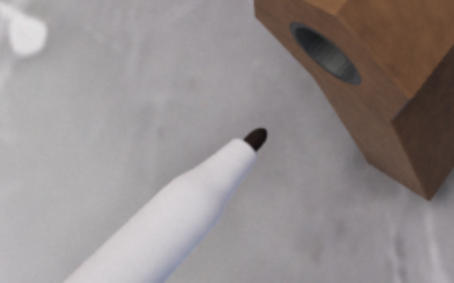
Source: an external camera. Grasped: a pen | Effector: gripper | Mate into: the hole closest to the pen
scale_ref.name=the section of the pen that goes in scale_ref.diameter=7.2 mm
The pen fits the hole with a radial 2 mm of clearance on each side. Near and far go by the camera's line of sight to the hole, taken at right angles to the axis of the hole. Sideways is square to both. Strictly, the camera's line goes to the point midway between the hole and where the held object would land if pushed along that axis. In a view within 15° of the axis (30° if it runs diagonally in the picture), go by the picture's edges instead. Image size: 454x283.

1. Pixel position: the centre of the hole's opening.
(324, 54)
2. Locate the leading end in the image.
(265, 129)
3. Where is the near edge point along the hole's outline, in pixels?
(332, 45)
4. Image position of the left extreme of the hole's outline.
(295, 28)
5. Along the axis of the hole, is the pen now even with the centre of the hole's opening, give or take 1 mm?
No
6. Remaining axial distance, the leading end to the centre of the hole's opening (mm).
13 mm
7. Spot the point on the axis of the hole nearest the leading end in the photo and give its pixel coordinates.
(263, 124)
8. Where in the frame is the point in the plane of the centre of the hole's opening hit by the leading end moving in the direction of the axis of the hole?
(324, 61)
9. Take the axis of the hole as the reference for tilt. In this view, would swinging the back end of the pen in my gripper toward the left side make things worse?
Yes
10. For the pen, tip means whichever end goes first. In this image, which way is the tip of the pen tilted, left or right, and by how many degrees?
Right, 3 degrees
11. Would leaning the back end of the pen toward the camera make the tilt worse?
Yes
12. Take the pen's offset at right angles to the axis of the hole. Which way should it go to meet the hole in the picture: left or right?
Left
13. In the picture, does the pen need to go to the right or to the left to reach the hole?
It needs to go to the left.
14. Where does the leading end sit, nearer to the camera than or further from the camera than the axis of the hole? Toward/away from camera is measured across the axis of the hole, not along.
Further
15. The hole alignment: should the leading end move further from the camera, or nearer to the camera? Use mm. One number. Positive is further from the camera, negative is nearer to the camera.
-3
